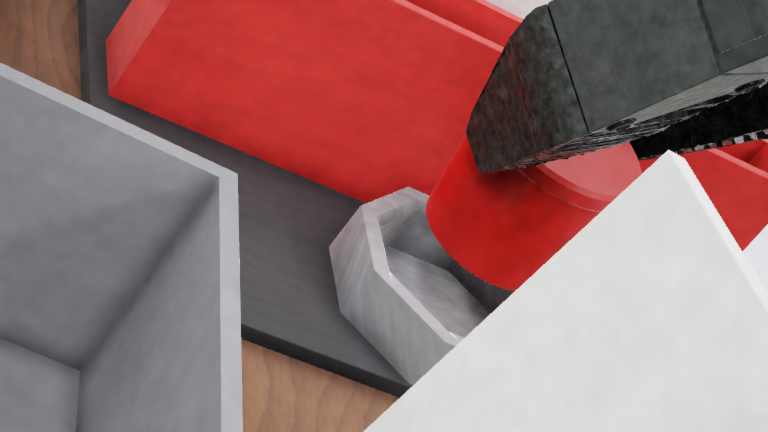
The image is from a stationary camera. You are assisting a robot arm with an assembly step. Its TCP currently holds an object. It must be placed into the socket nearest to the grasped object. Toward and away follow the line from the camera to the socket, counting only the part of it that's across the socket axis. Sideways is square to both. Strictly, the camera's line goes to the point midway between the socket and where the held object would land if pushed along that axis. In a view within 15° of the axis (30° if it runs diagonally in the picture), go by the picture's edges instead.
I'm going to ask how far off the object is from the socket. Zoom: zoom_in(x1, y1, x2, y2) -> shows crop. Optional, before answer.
zoom_in(290, 72, 650, 432)
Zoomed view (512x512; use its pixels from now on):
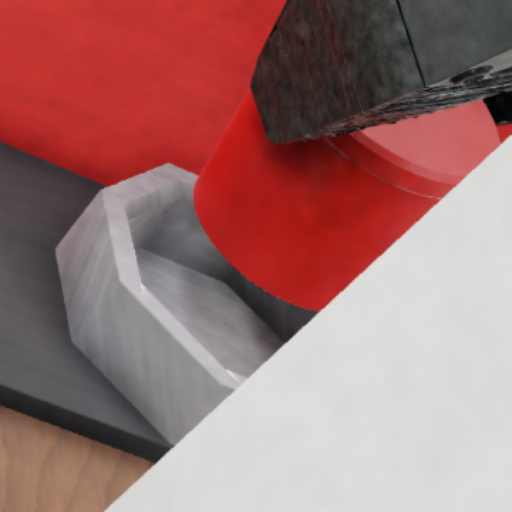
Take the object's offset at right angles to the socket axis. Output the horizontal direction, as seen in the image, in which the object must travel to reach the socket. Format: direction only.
right
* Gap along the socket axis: 10.3 mm
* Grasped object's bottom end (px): (278, 238)
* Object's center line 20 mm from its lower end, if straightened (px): (351, 150)
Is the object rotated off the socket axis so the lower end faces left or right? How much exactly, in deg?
Right, 1°
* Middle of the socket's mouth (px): (249, 291)
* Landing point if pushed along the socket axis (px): (242, 282)
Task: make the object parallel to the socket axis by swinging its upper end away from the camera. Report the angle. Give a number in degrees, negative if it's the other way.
3
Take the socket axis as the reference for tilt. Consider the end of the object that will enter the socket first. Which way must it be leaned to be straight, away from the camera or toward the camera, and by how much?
Toward the camera, 3°
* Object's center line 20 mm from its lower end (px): (346, 150)
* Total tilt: 3°
